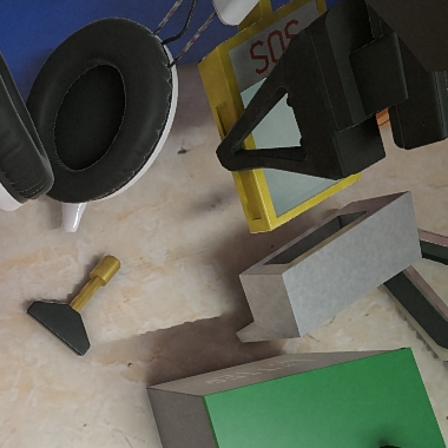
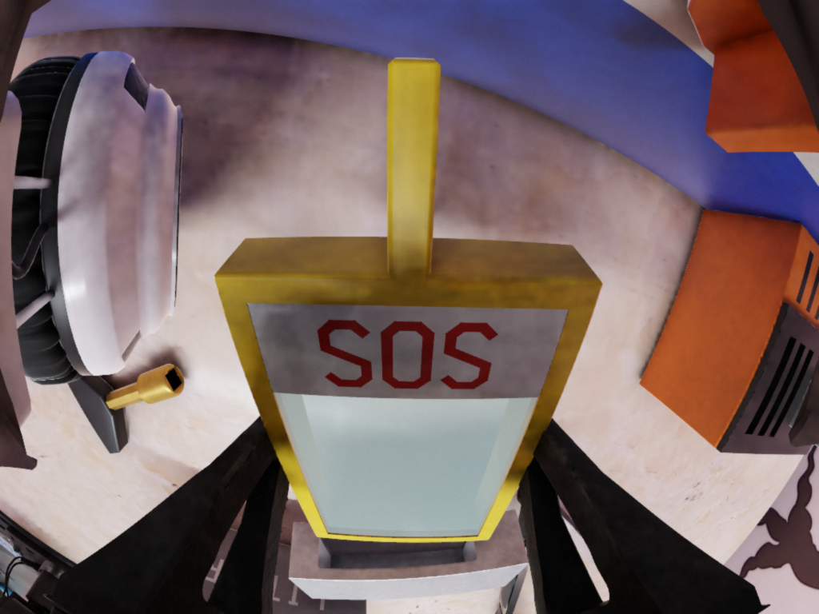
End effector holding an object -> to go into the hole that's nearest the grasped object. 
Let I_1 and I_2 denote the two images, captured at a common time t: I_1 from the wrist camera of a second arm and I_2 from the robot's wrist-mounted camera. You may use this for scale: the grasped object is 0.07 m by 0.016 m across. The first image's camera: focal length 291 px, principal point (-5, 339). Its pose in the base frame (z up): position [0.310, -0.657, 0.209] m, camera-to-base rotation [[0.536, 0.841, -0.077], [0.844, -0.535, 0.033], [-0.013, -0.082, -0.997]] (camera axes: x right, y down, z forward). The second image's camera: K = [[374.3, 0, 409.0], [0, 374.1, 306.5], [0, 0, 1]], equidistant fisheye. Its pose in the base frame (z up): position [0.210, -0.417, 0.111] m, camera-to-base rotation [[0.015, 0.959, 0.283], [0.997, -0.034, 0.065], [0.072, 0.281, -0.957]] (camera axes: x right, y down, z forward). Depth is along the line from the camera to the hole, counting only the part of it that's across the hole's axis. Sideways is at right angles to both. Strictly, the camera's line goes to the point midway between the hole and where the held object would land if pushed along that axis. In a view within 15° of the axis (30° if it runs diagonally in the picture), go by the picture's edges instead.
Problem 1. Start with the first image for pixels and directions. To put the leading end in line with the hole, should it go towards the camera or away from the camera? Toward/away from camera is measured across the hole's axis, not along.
Towards

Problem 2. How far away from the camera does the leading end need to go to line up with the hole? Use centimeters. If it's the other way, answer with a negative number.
-0.48

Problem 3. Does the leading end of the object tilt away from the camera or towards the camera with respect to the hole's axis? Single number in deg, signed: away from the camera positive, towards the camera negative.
-1

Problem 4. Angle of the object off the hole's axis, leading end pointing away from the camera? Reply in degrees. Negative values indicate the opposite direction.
-1

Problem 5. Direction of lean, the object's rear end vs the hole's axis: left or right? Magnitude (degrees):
0 degrees
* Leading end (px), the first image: (303, 207)
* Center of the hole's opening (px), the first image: (314, 238)
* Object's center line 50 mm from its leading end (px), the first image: (285, 137)
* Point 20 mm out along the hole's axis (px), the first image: (307, 212)
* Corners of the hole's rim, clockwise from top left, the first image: (261, 265), (338, 215), (371, 209), (288, 263)
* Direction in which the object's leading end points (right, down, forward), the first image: [0.50, 0.83, 0.24]
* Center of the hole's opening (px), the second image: (396, 550)
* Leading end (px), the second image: (402, 525)
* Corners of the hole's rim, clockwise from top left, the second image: (319, 534), (471, 527), (477, 560), (317, 568)
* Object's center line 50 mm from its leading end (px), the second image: (404, 464)
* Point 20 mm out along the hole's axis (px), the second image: (395, 536)
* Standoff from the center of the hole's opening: 2.33 cm
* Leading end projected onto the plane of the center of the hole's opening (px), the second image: (403, 542)
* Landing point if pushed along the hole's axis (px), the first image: (311, 236)

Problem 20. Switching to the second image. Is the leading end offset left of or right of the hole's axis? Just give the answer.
Right

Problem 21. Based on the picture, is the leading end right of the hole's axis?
Yes
